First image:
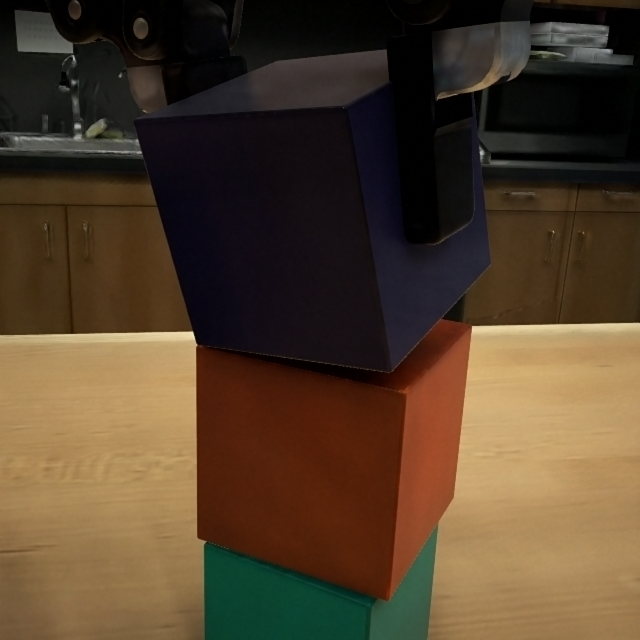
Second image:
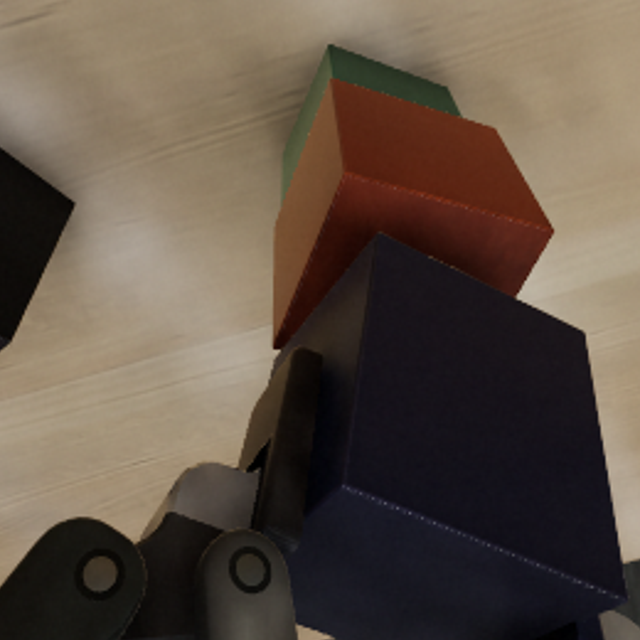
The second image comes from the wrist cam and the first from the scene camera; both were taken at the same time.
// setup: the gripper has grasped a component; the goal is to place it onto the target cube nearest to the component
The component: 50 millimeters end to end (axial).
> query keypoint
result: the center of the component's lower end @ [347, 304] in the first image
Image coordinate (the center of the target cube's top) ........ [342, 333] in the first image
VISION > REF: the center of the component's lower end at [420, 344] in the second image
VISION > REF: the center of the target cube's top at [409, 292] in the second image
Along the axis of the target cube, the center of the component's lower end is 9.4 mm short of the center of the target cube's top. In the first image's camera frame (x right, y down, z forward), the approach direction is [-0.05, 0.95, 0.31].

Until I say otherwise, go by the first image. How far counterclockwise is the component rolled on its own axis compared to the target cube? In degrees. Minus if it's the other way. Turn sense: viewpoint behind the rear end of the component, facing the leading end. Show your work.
Across its leading end, its midline runs from [261, 296] to [447, 314]
Matched to the target cube, that would run from [254, 302] to [452, 307]
So it's rolled about 8° clockwise
=> -8
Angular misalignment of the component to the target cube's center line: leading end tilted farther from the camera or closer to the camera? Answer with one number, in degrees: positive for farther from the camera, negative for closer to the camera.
+8
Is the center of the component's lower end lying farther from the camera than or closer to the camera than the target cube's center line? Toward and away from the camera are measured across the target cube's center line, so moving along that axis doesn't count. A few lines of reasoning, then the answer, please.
The first image: leading end at [347, 304], target cube at [342, 333]
The second image: leading end at [420, 344], target cube at [409, 292]
Let g be the gap along the axis, d the offset away from the first image's camera, and s the offset to the right in the first image
s ≈ 0.8 mm
In the first image it looks 6.6 mm out along the axis: 0.94 g + 0.33 d = 6.6
In the second image it looks 11.4 mm out along the axis: 0.66 g - 0.74 d + 0.14 s = 11.4
Solving: g = 9.4 mm, d = -6.8 mm
=> Closer
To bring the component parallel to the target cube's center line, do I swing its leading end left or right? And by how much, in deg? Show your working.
Leading end at [347, 304]
50 mm back along its center line: [303, 80]
If it were straight, that would be at [361, 72]
The difference has a component of 56.0 px left
At about 4.95 px/mm, that's 56.0 / 4.95 = 11.3 mm
Its rear end leans asin(11.3 / 50) = 13° that way, so its leading end points right
=> 13 deg left
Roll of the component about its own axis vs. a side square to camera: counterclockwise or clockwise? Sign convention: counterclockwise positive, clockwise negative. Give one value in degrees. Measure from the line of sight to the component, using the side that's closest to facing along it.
-35
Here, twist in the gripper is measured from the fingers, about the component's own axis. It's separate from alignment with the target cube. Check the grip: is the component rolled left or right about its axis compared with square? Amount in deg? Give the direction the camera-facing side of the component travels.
2 deg left
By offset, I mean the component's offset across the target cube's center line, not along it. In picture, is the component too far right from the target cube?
Yes
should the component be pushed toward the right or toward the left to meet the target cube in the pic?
toward the left
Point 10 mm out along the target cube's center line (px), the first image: [344, 293]
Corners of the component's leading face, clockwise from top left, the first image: [195, 345], [316, 255], [492, 265], [391, 374]
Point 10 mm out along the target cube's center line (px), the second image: [417, 323]
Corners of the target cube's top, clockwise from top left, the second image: [344, 171], [558, 231], [463, 390], [269, 350]
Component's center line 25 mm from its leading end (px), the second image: [412, 452]
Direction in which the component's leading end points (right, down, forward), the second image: [0.13, -0.59, 0.79]
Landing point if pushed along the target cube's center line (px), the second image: [413, 315]
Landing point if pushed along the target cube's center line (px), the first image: [345, 343]
